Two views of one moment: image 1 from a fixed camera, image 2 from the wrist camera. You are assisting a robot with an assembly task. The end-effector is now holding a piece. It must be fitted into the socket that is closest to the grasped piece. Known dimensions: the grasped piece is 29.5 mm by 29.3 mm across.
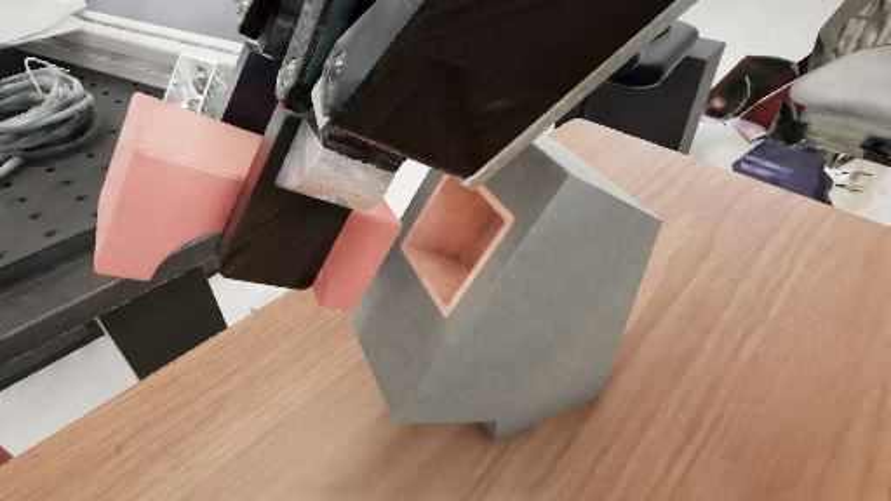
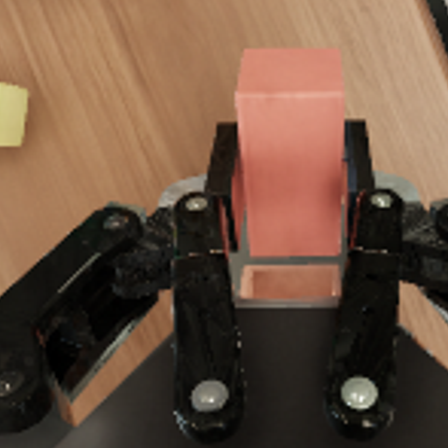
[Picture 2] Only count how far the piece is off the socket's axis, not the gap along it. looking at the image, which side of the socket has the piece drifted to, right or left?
right
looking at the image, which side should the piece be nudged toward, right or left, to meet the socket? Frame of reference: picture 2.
left
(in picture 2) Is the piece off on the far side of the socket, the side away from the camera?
Yes
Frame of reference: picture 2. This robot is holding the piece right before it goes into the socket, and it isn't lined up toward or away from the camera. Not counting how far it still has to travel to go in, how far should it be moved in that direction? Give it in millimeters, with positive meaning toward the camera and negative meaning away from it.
+10.6 mm
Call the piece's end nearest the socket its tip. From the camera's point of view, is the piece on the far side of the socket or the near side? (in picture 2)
The far side
